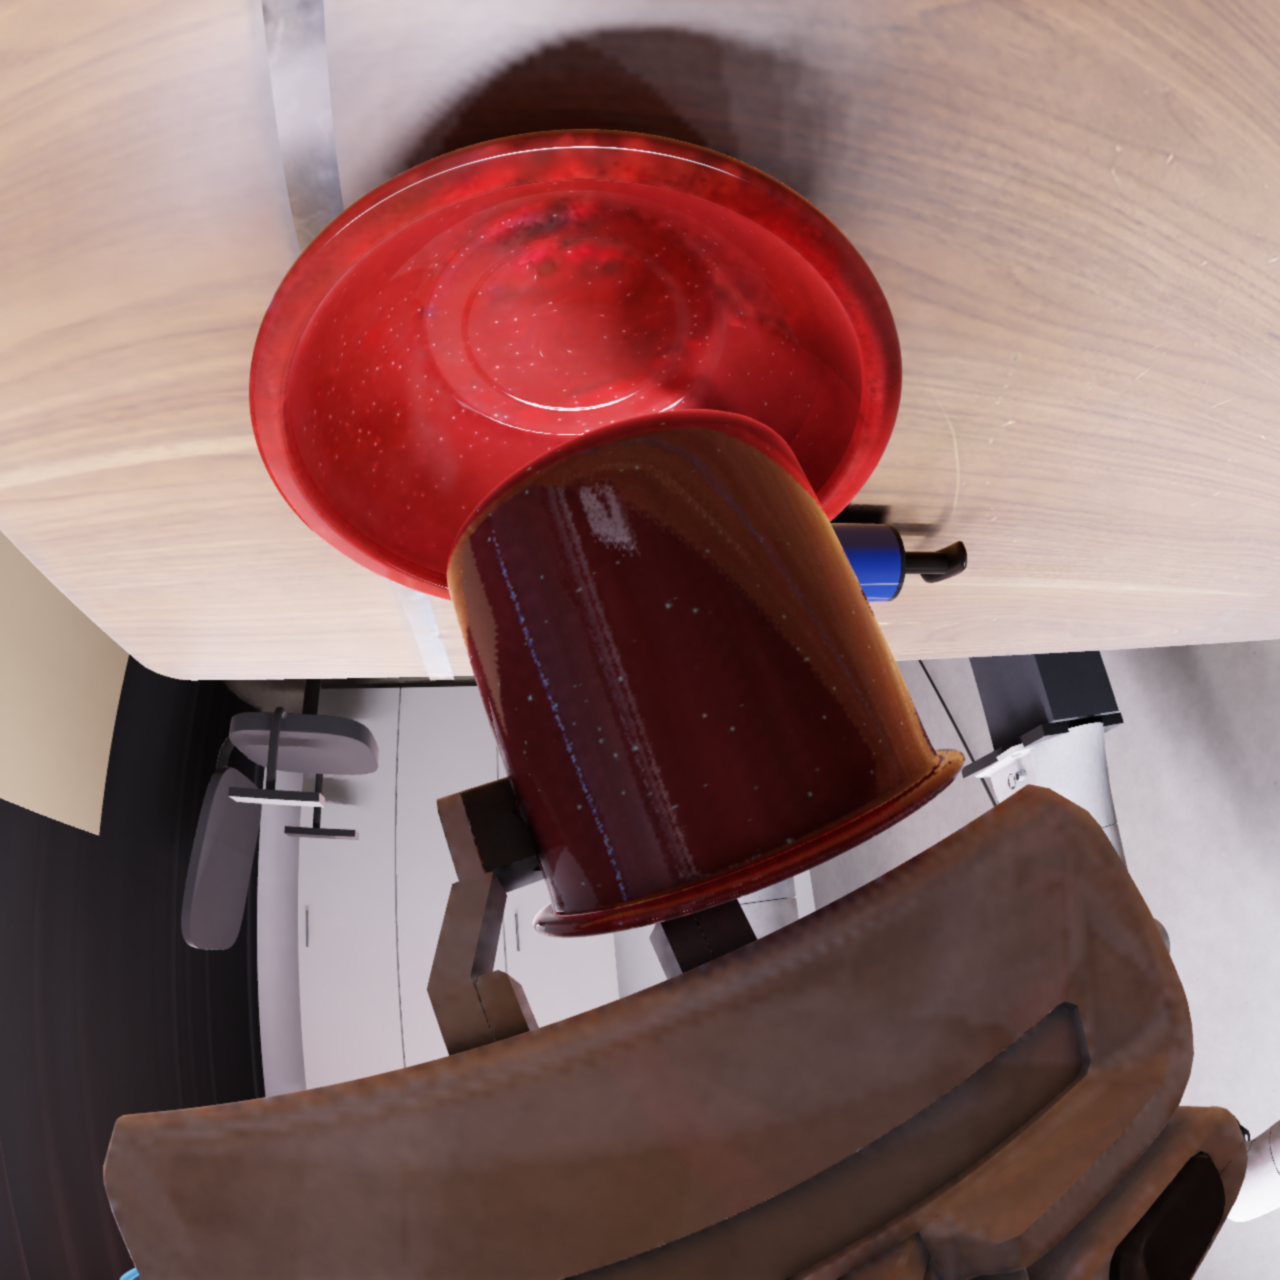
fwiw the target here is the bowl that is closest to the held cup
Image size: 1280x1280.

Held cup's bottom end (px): [615, 509]
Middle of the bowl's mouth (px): [578, 458]
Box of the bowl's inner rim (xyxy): [280, 179, 870, 603]
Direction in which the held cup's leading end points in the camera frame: [-0.35, -0.91, 0.23]
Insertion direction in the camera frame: [-0.09, -0.90, 0.43]
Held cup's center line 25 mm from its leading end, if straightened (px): [624, 605]
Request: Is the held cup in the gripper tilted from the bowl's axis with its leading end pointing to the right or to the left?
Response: Left
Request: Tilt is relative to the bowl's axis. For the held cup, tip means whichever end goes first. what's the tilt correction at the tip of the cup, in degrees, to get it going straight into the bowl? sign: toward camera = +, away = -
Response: -11°
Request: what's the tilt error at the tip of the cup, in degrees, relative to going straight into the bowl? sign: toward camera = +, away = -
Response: +11°
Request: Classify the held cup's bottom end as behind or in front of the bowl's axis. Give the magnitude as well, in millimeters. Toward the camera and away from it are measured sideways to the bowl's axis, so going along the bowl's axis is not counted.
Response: 2 mm in front
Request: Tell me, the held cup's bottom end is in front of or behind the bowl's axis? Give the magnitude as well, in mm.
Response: 2 mm in front
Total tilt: 19 deg
